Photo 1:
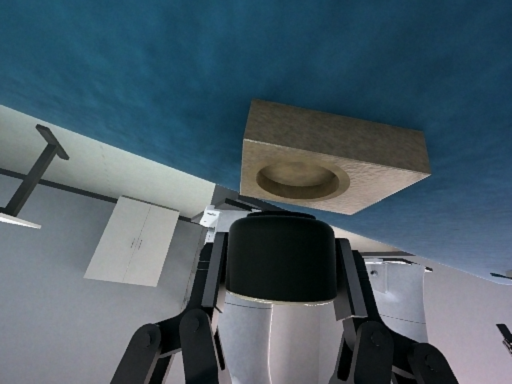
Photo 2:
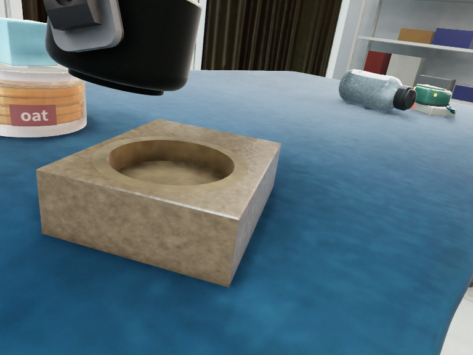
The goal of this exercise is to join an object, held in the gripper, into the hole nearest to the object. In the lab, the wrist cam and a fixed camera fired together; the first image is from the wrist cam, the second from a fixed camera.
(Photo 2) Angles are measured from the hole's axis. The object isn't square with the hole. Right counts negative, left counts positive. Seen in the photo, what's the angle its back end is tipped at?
-9°
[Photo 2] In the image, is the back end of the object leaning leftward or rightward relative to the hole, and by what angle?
Rightward, 9°
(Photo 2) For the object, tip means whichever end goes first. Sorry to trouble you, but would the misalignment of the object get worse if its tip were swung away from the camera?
No
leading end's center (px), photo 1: [280, 217]
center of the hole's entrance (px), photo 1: [295, 183]
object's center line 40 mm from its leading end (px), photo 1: [279, 291]
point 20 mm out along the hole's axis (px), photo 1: [293, 208]
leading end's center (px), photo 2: [118, 83]
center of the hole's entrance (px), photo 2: [173, 159]
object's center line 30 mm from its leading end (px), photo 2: [129, 11]
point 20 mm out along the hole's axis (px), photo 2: [175, 120]
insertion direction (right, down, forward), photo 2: [-0.13, 0.91, 0.38]
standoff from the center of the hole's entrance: 35 mm
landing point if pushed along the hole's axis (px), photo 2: [118, 157]
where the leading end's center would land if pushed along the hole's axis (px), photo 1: [286, 166]
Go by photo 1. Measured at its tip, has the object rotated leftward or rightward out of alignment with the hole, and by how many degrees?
Leftward, 5°
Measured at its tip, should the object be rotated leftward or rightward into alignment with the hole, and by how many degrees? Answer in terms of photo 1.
Rightward, 5°
